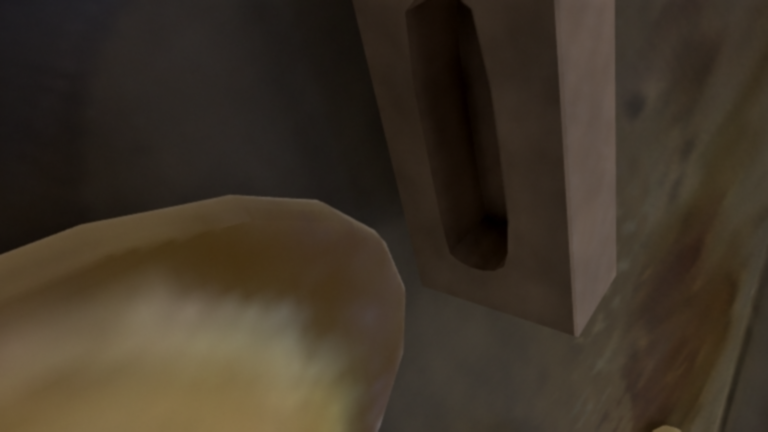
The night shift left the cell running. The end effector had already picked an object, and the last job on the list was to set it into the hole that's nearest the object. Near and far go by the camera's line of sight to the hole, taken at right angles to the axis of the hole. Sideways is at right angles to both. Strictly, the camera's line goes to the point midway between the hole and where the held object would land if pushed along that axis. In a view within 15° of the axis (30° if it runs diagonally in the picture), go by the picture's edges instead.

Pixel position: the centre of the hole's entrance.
(461, 151)

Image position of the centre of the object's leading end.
(385, 256)

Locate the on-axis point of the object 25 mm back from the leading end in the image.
(228, 411)

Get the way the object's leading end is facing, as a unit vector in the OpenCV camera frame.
[0.66, -0.62, 0.43]

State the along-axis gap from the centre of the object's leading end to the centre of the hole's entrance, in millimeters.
19.8 mm

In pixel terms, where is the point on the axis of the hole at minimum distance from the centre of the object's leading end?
(374, 228)

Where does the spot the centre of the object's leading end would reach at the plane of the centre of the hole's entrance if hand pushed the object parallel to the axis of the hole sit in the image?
(468, 176)

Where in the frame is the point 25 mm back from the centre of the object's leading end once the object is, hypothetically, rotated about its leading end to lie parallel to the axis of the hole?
(231, 404)

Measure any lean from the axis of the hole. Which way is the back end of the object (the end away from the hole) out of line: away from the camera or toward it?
Away from the camera

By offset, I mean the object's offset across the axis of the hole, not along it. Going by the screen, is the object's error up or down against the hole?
The error is down on the screen.

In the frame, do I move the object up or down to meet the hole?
up

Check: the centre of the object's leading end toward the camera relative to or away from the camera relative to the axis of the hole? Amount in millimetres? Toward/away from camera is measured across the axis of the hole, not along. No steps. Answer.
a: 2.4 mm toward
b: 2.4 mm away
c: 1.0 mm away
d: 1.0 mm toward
b

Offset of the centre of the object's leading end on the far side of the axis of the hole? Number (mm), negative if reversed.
+2.4

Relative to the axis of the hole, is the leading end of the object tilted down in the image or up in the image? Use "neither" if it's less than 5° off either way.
neither

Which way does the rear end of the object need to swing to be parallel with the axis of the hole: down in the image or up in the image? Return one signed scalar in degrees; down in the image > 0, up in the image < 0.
-1
